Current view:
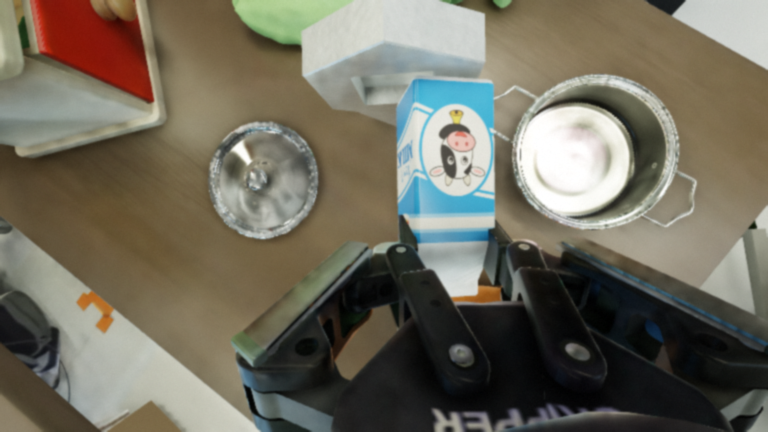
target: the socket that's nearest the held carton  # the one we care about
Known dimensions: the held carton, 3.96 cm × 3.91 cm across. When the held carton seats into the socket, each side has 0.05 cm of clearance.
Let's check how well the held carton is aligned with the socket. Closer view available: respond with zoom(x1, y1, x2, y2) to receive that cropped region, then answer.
zoom(240, 52, 620, 432)
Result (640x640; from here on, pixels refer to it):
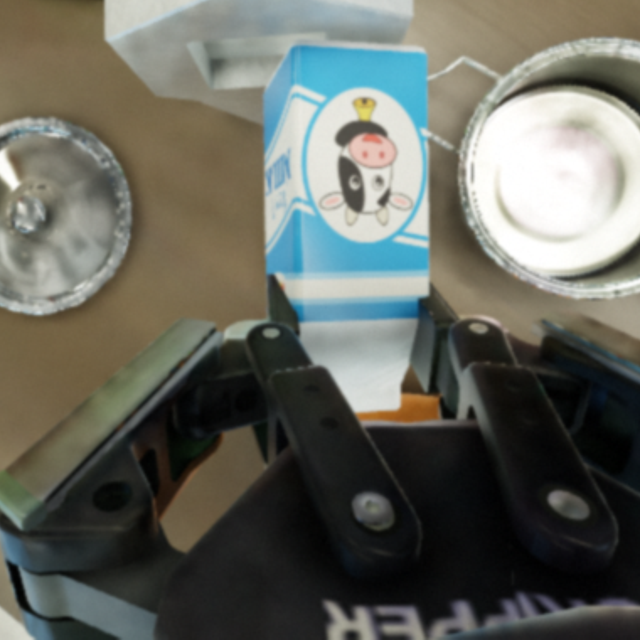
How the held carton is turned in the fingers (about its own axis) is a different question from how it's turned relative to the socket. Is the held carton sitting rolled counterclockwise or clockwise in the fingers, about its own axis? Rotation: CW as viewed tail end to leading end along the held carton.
clockwise
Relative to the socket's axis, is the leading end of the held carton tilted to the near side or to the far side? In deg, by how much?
1° to the far side
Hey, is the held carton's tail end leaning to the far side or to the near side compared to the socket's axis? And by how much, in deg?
1° to the near side
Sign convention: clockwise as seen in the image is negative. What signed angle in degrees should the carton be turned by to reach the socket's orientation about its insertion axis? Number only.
17
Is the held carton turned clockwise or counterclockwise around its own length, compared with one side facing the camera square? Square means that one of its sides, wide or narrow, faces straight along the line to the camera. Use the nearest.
clockwise
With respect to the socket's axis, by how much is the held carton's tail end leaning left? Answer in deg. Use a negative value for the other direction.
0
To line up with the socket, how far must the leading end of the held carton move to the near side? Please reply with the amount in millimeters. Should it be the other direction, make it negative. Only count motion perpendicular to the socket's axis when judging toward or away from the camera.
-1.5
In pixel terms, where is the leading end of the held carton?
(338, 67)
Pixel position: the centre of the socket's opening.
(261, 64)
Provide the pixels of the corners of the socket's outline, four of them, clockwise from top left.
(183, 42), (329, 31), (325, 82), (210, 89)
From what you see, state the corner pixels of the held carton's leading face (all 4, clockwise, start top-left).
(293, 35), (428, 44), (372, 92), (264, 86)
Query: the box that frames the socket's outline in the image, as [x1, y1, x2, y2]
[183, 31, 329, 89]
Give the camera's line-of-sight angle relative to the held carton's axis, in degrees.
69
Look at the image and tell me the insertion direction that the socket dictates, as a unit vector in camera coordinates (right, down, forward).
[-0.02, -1.00, -0.02]
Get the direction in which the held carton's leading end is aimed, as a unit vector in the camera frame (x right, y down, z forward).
[-0.01, -1.00, 0.00]
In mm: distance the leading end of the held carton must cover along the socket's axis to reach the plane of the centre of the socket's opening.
2.8 mm
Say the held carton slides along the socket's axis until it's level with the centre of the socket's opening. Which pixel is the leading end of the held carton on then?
(338, 58)
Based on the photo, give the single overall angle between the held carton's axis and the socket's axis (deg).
1
